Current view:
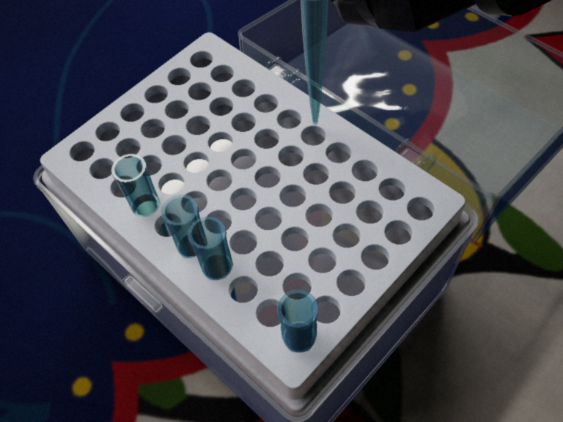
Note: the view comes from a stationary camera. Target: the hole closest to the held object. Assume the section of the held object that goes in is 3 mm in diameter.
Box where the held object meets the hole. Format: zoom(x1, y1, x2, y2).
zoom(270, 50, 380, 160)
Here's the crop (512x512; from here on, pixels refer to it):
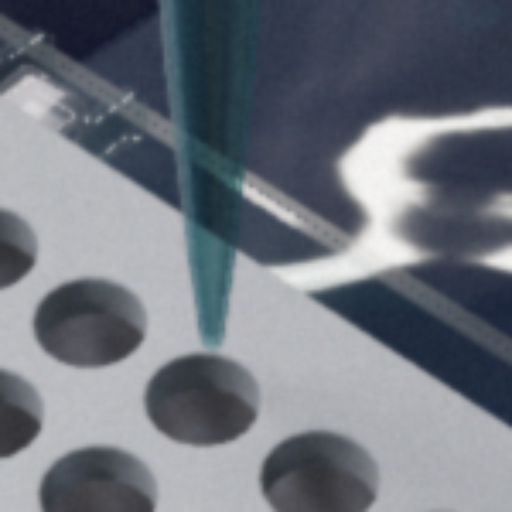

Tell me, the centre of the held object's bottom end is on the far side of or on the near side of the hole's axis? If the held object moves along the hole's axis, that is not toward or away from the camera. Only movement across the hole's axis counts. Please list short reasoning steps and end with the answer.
Bottom at (212, 342), hole at (204, 398)
Gap along the axis ≈ 2.3 mm
Pushed straight in, it lands at (212, 363)
Its miss has a component of 34.7 px to the far side
Scale that way ≈ 11.44 px/mm
Offset = 34.7 / 11.44 = 3.0 mm
So: Far side

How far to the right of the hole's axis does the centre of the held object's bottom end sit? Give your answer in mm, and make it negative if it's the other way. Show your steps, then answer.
Bottom at (212, 342), hole at (204, 398)
Gap along the axis ≈ 2.3 mm
Pushed straight in, it lands at (212, 363)
Its miss has a component of 8.7 px right
Scale that way ≈ 14.59 px/mm
Offset = 8.7 / 14.59 = 0.6 mm
So: 0.6

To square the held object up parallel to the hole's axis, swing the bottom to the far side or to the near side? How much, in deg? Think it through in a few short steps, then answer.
If it were straight, the held object would be seen about 40° from end-on
It's seen about 39° from end-on
Its upper end leans 40 - 39 = 1° to the near side, so its bottom points to the far side
So: Near side, 1 degree

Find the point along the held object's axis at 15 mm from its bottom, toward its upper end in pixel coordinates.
(211, 192)

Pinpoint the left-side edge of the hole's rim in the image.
(146, 400)

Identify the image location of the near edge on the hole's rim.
(204, 445)

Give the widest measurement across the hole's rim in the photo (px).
115 px

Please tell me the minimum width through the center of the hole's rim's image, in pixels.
90 px

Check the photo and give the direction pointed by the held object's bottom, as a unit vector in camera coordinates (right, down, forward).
[0.05, 0.52, 0.85]

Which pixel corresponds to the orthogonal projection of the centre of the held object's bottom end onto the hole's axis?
(203, 377)
